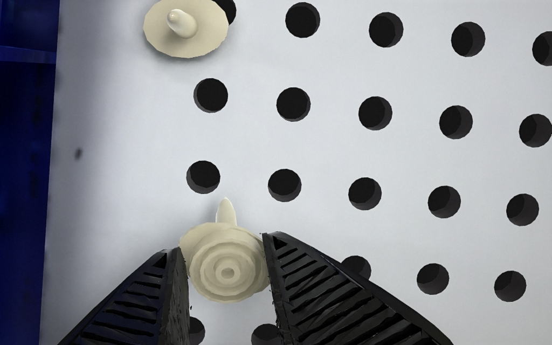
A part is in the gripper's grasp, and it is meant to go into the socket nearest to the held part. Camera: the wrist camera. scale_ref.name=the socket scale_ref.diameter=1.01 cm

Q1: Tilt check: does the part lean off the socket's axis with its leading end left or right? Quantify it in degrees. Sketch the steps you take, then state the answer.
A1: Leading end at (225, 196)
30 mm back along its center line: (227, 253)
If it were straight, that would be at (219, 220)
The difference has a component of 7.1 px right
At about 4.36 px/mm, that's 7.1 / 4.36 = 1.6 mm
Its back end leans asin(1.6 / 30) = 3° that way, so its leading end points left
=> Left, 3°

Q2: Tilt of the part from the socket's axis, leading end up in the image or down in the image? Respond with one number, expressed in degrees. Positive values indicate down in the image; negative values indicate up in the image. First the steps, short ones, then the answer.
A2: Leading end at (225, 196)
30 mm back along its center line: (227, 253)
If it were straight, that would be at (219, 220)
The difference has a component of 33.7 px down in the image
At about 4.24 px/mm, that's 33.7 / 4.24 = 7.9 mm
Its back end leans asin(7.9 / 30) = 15° that way, so its leading end points up in the image
=> -15

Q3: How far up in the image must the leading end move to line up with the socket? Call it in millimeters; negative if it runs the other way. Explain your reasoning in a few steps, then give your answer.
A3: Leading end at (225, 196), socket at (203, 177)
Gap along the axis ≈ 17.3 mm
Pushed straight in, it lands at (227, 185)
Its miss has a component of 8.6 px down in the image
Scale that way ≈ 3.29 px/mm
Offset = 8.6 / 3.29 = 2.6 mm
=> 2.6

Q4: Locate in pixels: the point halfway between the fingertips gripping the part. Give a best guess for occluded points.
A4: (223, 251)

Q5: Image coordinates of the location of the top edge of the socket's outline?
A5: (203, 160)

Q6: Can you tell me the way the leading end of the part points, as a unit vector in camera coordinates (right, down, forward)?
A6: [-0.09, -0.40, 0.91]

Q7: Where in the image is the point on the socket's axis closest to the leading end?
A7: (198, 187)
